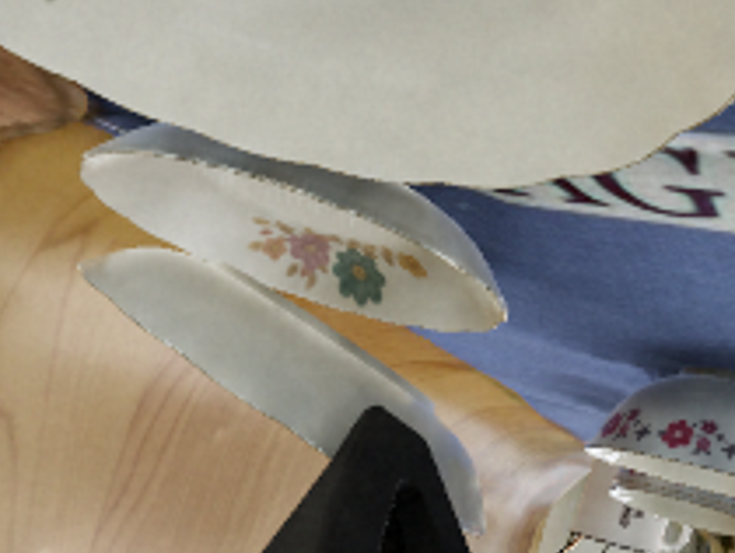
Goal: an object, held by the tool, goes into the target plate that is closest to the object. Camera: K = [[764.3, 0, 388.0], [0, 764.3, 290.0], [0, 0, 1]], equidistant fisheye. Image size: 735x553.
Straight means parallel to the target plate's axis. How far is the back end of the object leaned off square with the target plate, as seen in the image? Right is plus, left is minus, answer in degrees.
-15°
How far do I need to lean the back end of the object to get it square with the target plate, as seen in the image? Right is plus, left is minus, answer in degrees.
15°
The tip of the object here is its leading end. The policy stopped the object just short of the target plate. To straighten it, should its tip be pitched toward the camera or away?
Its tip should be pitched away from the camera.
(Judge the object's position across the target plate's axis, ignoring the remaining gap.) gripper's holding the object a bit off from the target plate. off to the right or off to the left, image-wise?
to the right
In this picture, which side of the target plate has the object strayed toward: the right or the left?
It has strayed toward the right.
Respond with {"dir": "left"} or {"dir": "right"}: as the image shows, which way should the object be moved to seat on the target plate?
{"dir": "left"}
